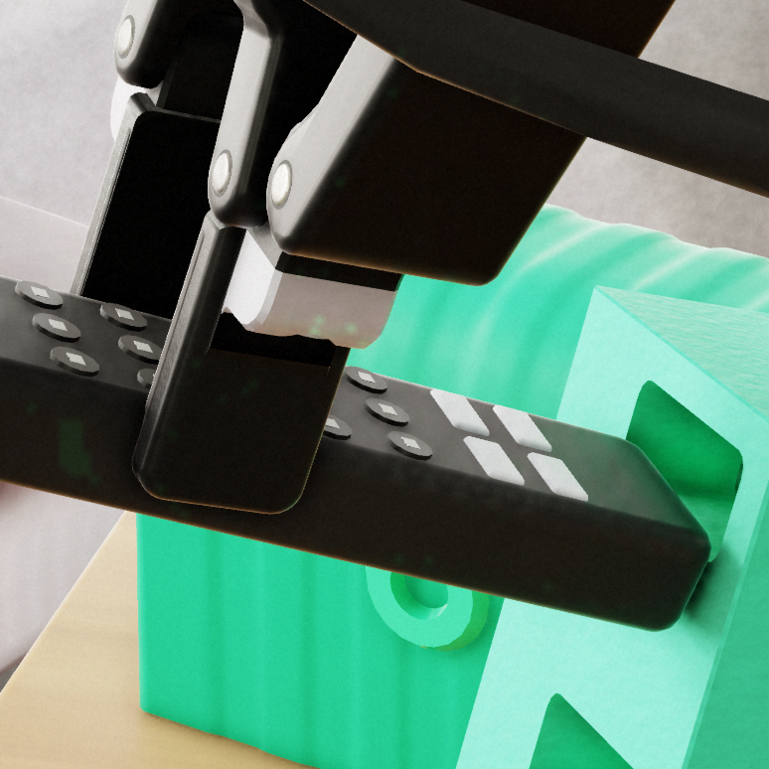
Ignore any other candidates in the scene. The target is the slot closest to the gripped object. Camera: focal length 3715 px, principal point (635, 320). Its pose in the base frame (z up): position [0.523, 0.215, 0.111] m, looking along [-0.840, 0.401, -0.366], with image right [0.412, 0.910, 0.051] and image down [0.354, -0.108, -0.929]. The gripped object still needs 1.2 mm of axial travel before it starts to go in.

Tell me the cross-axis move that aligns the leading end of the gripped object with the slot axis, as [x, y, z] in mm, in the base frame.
[-3.3, 2.4, 9.1]
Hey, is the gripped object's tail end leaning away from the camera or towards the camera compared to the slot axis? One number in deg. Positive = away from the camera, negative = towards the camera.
-1.5
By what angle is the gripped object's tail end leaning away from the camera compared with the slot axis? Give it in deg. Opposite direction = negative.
-1.5
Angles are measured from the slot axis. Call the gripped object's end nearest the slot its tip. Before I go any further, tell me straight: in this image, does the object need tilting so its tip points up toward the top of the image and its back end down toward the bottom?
Yes
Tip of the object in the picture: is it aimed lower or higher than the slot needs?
lower
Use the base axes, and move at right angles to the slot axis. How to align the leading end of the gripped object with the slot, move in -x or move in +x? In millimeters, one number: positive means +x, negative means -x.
-3.3
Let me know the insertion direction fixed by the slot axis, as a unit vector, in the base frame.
[0.00, 0.97, -0.26]
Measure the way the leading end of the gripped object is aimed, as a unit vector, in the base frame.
[0.01, 0.93, -0.36]
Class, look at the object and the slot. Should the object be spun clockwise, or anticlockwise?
anticlockwise
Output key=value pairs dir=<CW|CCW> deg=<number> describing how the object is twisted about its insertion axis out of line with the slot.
dir=CW deg=7.4
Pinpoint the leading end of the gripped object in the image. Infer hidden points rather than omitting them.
(661, 538)
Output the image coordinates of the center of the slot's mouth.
(678, 469)
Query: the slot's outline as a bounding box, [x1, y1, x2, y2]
[613, 374, 747, 568]
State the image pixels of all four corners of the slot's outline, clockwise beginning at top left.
(644, 374), (747, 457), (714, 568), (613, 480)
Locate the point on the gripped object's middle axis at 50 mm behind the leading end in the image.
(348, 462)
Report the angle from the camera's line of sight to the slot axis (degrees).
60.2°
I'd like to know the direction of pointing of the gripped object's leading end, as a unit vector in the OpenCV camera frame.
[0.84, 0.23, 0.50]
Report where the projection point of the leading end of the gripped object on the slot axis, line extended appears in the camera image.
(670, 468)
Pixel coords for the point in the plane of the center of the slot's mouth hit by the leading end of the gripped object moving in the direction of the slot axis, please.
(668, 539)
